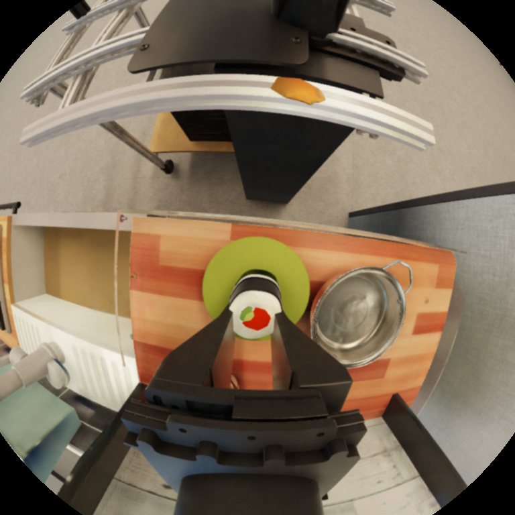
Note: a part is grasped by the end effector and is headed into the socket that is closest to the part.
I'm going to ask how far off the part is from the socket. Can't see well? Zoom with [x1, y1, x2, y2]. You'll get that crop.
[210, 240, 310, 340]
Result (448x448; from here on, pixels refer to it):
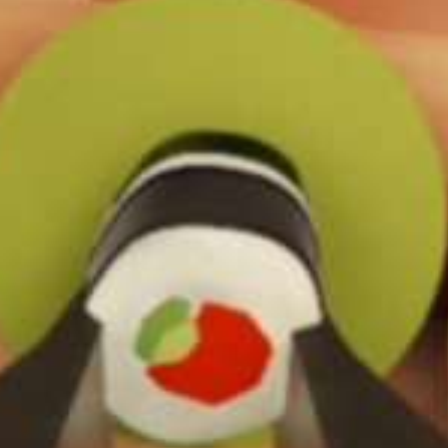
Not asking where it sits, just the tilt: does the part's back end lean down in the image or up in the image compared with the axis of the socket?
Down
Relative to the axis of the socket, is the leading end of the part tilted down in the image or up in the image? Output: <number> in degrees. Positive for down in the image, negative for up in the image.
-10.2
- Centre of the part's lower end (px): [204, 249]
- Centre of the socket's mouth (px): [207, 232]
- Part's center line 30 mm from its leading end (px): [197, 348]
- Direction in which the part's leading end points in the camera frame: [0.02, -0.26, 0.97]
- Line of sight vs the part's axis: 25.1°
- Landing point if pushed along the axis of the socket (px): [204, 231]
